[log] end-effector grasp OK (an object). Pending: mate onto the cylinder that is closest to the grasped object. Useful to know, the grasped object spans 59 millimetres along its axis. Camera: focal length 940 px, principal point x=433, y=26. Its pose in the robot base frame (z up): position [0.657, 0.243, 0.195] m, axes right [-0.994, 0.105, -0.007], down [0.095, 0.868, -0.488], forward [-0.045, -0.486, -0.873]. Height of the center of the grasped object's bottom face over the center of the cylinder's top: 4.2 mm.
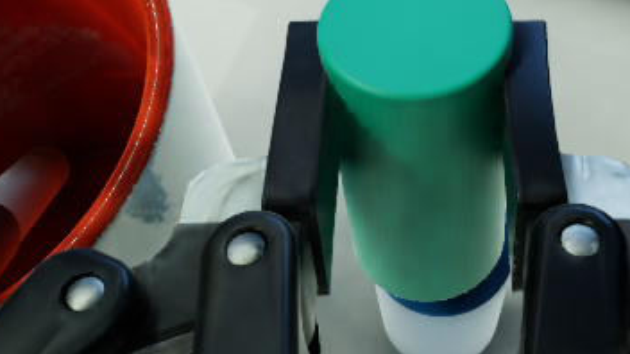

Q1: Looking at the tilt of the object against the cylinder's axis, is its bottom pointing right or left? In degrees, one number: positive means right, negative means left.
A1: 1
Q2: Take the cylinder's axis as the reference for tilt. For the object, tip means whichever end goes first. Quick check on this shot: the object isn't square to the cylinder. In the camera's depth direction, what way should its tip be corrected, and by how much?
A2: Away from the camera, 15°
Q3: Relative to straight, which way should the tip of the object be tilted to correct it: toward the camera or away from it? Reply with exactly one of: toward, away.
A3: away
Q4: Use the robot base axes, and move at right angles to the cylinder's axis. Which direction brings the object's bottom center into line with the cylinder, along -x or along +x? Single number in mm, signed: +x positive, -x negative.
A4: -2.6
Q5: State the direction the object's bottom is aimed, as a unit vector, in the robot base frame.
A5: [0.00, 0.26, -0.97]
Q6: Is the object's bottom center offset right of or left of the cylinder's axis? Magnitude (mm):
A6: left, 2.6 mm
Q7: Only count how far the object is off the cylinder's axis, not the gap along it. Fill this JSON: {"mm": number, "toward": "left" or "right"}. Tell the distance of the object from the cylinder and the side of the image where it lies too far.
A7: {"mm": 2.6, "toward": "left"}
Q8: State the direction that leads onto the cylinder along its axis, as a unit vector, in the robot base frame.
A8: [0.00, 0.00, -1.00]
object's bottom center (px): x=428, y=234
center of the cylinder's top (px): x=441, y=239
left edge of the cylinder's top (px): x=366, y=241
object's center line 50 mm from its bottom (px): x=416, y=62
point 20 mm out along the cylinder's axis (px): x=441, y=207
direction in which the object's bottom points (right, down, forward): [0.03, 0.69, 0.72]
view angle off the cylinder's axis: 16 degrees
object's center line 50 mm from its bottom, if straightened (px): x=424, y=134
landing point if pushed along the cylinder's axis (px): x=428, y=240
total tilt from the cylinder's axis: 15 degrees
